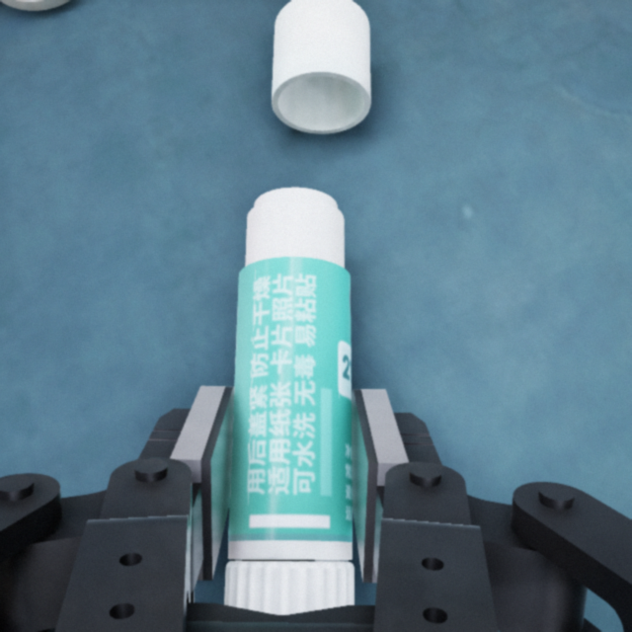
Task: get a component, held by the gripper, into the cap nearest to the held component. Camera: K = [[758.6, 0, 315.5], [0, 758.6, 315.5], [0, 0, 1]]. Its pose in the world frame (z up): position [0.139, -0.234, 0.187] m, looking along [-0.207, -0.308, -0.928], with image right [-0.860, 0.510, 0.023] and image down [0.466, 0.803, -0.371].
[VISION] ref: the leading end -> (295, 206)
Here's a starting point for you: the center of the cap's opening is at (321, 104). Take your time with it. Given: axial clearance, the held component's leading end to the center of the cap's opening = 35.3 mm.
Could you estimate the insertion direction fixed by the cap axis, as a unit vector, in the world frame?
[-0.52, -0.85, 0.00]

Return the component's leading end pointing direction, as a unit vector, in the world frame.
[-0.51, -0.86, 0.06]

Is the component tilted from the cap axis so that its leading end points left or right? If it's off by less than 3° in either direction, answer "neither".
neither

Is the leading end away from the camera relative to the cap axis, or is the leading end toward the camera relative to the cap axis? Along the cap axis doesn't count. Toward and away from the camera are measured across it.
toward

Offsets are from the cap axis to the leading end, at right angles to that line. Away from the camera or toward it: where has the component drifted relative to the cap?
Toward it

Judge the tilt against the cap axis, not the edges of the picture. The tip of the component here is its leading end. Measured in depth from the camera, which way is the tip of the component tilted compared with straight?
Toward the camera

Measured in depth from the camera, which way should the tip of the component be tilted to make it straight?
Away from the camera

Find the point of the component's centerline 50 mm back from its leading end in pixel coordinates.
(292, 430)

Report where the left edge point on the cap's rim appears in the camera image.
(277, 103)

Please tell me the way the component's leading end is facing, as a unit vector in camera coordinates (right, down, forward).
[0.01, -0.95, 0.31]

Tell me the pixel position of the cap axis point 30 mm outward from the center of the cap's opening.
(319, 209)

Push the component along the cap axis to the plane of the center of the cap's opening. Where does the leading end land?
(299, 77)

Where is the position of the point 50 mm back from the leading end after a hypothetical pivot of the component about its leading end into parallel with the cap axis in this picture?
(289, 427)

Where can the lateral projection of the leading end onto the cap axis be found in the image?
(319, 228)
